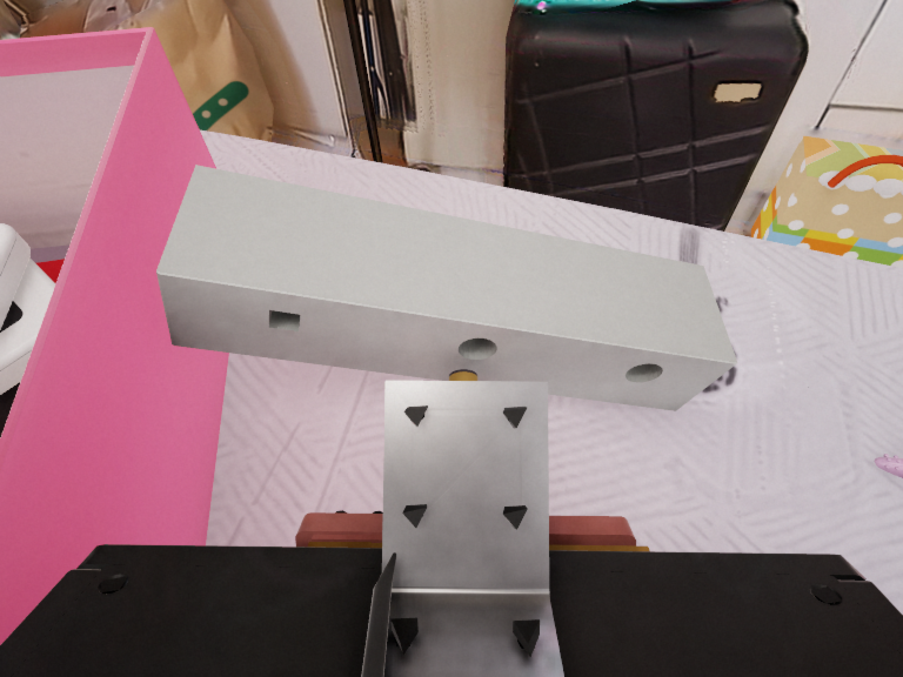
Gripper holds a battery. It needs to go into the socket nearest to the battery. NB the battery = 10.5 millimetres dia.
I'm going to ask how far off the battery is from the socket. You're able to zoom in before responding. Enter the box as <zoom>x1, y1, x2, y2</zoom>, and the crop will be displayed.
<zoom>390, 300, 510, 420</zoom>
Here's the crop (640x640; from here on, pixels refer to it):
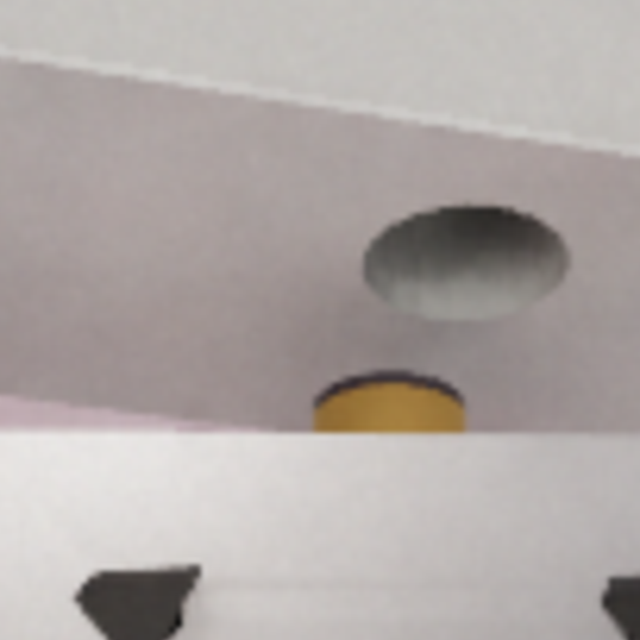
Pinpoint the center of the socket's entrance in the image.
(465, 264)
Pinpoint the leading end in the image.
(389, 404)
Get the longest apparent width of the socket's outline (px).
208 px
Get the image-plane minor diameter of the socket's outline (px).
114 px
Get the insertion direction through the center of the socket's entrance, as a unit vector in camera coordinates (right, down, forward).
[-0.01, -0.82, 0.57]
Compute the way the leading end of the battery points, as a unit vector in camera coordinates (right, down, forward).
[0.00, -0.85, 0.53]
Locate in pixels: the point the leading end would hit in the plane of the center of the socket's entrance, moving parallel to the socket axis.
(387, 344)
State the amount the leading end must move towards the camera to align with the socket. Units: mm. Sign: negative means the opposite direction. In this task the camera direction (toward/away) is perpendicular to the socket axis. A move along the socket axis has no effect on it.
10
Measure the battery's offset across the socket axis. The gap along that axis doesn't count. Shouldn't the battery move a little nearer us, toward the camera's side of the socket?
Yes
